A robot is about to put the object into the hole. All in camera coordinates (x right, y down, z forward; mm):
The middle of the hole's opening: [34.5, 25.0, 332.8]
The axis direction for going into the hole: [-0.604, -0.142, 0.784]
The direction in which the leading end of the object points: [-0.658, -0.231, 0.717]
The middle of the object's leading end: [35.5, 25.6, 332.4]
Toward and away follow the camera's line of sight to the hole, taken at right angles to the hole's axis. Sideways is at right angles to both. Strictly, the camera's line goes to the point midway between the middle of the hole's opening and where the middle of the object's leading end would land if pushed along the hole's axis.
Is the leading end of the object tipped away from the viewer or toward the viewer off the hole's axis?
toward
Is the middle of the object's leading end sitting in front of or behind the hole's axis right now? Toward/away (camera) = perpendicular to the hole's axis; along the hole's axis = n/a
behind
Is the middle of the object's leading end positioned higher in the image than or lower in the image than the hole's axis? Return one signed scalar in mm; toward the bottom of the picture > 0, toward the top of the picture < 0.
0
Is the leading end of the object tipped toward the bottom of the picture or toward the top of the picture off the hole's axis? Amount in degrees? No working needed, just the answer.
4 degrees up
